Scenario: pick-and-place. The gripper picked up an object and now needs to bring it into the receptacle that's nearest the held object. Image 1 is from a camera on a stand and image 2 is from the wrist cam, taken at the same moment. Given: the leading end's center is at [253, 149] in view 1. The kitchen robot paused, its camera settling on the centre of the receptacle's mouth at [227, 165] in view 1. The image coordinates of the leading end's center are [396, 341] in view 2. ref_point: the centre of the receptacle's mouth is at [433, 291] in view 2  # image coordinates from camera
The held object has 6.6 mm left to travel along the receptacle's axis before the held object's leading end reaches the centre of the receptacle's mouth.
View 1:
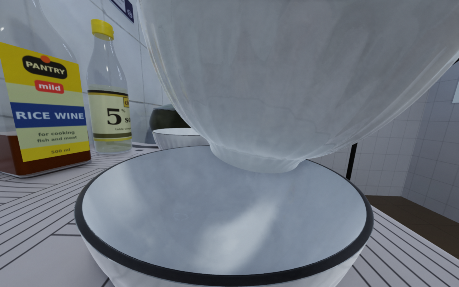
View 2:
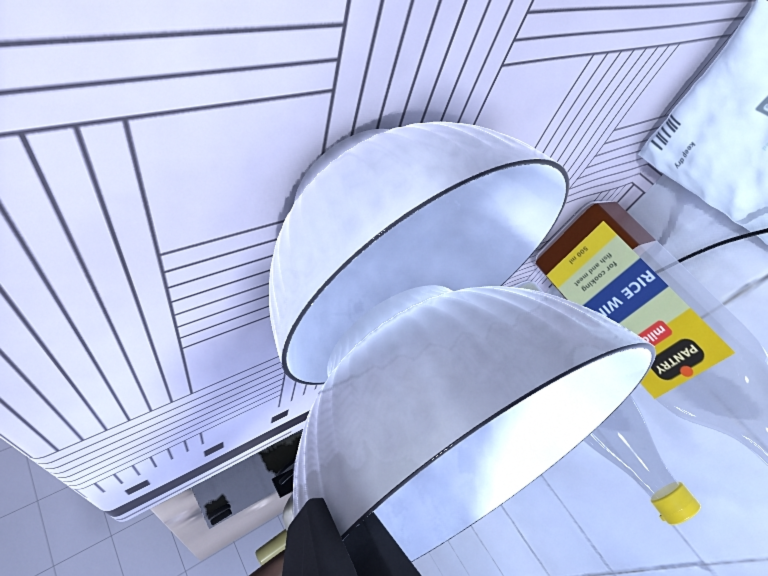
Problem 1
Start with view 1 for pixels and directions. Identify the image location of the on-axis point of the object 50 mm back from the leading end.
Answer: [270, 60]
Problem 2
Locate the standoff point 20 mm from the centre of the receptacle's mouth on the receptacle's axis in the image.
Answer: [228, 129]
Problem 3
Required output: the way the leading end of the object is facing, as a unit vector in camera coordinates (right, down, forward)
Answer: [-0.12, 0.92, 0.36]
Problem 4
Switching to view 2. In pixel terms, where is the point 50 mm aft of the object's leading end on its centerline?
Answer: [480, 465]
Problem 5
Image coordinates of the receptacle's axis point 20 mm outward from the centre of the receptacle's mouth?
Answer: [466, 336]
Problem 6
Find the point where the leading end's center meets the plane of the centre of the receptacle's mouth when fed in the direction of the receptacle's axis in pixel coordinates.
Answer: [386, 327]
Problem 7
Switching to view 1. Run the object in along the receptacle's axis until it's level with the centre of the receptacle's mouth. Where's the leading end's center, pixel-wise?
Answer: [252, 159]
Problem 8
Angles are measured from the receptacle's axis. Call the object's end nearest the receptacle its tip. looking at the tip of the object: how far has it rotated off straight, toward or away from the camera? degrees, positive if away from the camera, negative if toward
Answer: +10°
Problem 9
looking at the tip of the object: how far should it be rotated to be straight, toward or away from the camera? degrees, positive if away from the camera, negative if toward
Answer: -10°
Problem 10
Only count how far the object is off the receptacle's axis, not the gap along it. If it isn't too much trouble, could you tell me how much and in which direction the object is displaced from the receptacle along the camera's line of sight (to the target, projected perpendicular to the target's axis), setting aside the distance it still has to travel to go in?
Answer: 15.7 mm away from the camera
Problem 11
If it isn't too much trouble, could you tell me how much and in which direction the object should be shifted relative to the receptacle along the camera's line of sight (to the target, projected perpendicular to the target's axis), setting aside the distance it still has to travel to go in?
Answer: 15.7 mm toward the camera
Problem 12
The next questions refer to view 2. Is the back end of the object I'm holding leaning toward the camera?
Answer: Yes.
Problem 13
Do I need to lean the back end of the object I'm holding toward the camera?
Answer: No.
